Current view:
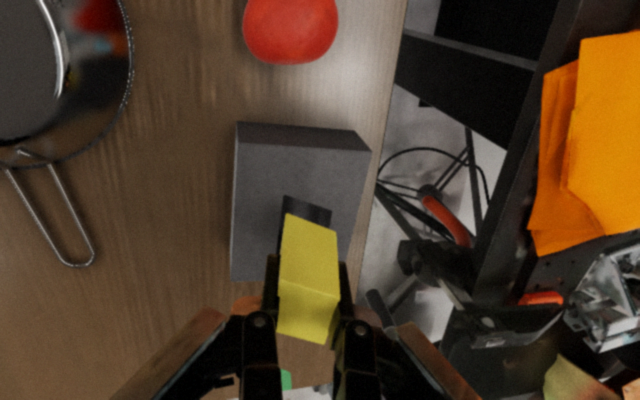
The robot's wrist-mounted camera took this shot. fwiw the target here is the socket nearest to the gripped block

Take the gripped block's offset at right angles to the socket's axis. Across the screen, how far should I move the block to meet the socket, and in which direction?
1.1 mm to the right

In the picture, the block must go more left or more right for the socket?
More right

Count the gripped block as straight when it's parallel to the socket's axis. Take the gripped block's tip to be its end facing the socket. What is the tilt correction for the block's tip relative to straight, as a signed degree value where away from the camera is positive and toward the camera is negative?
+7°

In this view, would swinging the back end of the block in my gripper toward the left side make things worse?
Yes

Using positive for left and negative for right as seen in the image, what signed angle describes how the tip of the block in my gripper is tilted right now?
-13°

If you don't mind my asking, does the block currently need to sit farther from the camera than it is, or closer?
farther

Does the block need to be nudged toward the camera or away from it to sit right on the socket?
Away from it

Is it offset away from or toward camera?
Toward
